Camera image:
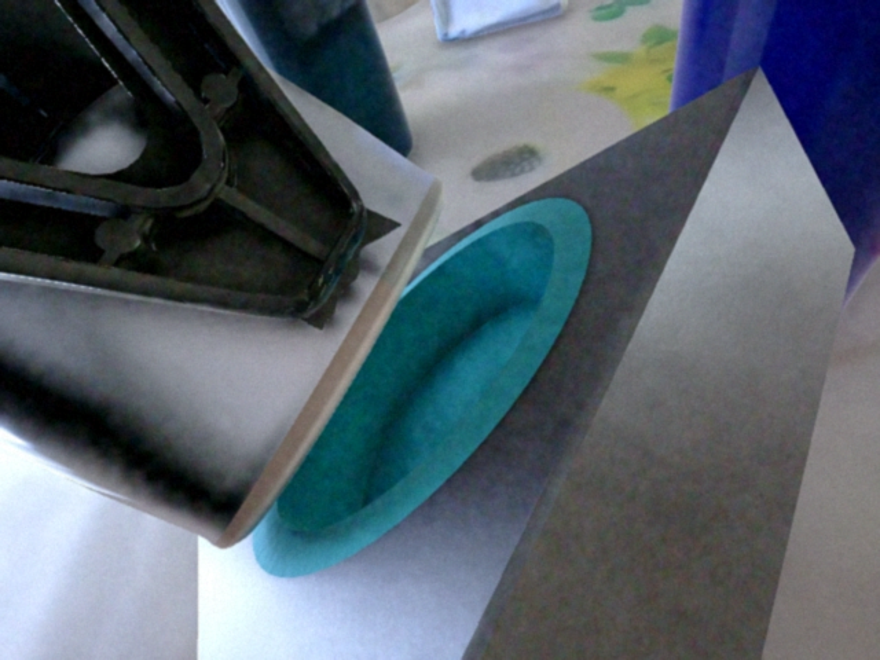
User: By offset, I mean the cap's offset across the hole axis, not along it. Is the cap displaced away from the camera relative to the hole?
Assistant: No
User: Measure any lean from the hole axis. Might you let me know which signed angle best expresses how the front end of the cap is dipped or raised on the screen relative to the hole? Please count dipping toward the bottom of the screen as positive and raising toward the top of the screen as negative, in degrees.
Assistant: -11°
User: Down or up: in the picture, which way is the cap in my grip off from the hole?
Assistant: down
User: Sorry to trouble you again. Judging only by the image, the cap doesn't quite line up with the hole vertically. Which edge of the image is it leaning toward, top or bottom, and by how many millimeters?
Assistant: Bottom, 7 mm
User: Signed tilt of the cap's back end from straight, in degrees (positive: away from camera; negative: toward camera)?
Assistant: +7°
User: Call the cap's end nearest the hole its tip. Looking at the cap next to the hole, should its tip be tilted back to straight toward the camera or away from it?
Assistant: Its tip should be tilted back away from the camera.
